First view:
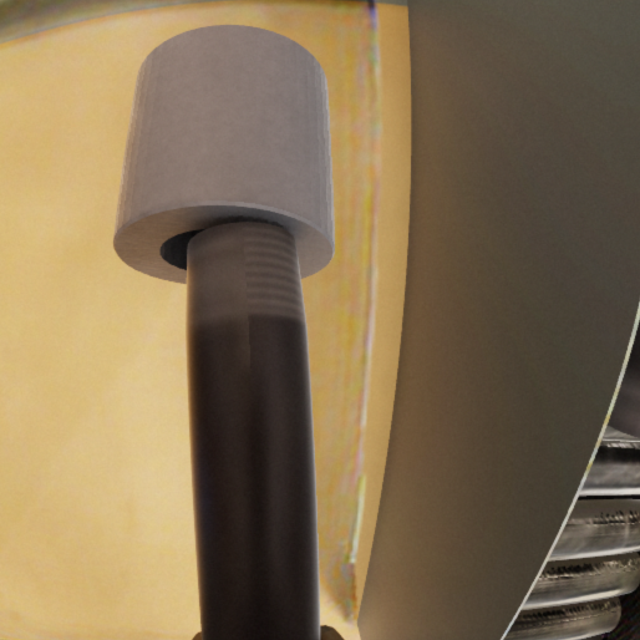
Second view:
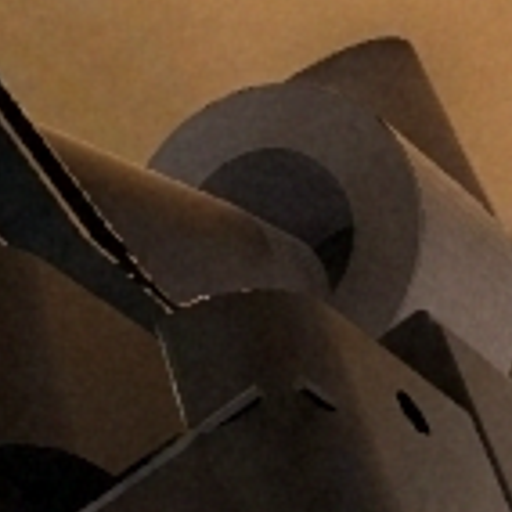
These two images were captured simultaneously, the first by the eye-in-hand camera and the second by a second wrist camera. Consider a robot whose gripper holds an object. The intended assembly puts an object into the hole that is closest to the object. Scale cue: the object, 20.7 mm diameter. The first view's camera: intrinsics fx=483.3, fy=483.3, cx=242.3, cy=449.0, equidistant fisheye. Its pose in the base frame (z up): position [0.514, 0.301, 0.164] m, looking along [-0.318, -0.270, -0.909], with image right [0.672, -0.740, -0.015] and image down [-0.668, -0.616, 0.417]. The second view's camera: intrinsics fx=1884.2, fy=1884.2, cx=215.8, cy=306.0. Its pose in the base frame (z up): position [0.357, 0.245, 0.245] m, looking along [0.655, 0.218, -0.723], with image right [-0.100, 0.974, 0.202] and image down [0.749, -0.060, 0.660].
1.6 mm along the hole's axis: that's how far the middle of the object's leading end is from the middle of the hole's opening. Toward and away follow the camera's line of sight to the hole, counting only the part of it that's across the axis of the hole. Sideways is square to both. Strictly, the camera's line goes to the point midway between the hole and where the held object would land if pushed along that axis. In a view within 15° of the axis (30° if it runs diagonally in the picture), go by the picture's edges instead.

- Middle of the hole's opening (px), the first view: (223, 254)
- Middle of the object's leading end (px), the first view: (241, 246)
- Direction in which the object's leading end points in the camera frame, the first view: [-0.05, -1.00, 0.01]
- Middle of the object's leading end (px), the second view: (261, 306)
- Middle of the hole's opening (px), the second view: (262, 241)
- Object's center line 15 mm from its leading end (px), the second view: (203, 287)
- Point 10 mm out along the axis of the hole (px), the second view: (229, 221)
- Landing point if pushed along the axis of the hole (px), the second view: (266, 309)
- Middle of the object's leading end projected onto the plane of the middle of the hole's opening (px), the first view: (241, 238)
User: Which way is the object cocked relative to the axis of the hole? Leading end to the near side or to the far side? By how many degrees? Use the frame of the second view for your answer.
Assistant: 1 degree to the near side
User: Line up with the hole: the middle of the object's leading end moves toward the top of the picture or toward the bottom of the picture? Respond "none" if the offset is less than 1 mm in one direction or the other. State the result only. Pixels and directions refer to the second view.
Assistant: Up
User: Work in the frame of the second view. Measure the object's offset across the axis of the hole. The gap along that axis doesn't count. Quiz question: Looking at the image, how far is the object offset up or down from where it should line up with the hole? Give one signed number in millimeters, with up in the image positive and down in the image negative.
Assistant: -7.2 mm
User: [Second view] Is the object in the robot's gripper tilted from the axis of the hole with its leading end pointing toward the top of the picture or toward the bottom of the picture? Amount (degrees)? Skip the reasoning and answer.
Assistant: 5 degrees up
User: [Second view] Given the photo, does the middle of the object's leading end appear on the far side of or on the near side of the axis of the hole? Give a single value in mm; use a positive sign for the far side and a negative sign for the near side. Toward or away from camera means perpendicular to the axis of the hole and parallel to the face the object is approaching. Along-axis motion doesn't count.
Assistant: -5.3
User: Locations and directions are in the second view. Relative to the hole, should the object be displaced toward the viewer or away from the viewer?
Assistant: Away from the viewer
